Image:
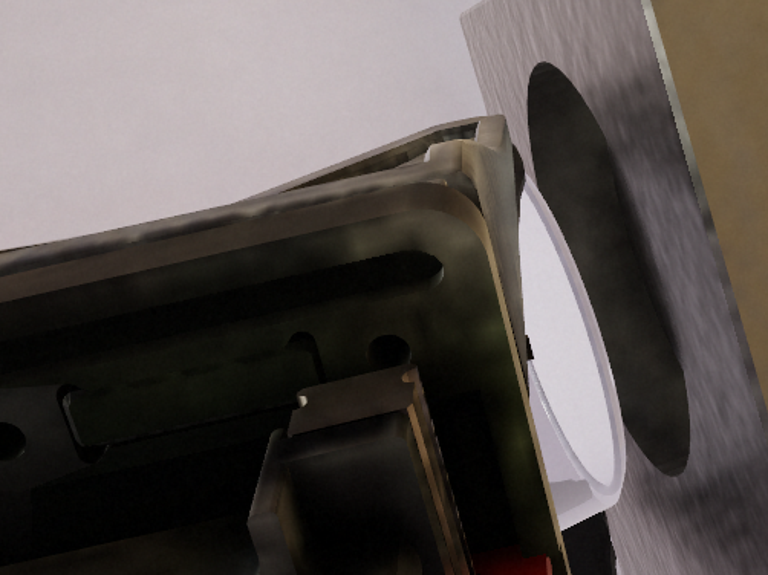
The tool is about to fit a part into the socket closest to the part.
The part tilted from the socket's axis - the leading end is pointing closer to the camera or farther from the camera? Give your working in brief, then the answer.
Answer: If it were straight, the part would be seen about 80° from end-on
It's seen about 78° from end-on
Its tail end leans 80 - 78 = 2° closer to the camera, so its leading end points farther from the camera
=> farther
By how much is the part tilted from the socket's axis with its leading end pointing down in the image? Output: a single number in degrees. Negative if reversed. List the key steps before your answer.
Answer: Leading end at (556, 322)
10 mm back along its center line: (491, 345)
If it were straight, that would be at (490, 344)
The difference has a component of 0.7 px down in the image
At about 7.06 px/mm, that's 0.7 / 7.06 = 0.1 mm
Its tail end leans asin(0.1 / 10) = 1° that way, so its leading end points up in the image
=> -1
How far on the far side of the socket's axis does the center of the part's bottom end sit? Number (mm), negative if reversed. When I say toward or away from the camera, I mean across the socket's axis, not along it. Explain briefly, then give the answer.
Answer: Leading end at (556, 322), socket at (600, 267)
Gap along the axis ≈ 4.2 mm
Pushed straight in, it lands at (583, 313)
Its miss has a component of 30.6 px farther from the camera
Scale that way ≈ 1.46 px/mm
Offset = 30.6 / 1.46 = 21.0 mm
=> +21.0
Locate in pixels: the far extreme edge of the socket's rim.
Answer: (563, 282)
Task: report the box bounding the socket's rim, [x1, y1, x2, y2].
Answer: [527, 61, 689, 476]
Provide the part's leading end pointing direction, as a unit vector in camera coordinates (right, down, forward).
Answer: [0.93, -0.29, 0.23]
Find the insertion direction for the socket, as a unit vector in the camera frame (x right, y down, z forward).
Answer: [0.94, -0.28, 0.20]
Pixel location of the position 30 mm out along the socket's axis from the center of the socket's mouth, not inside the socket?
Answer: (379, 340)
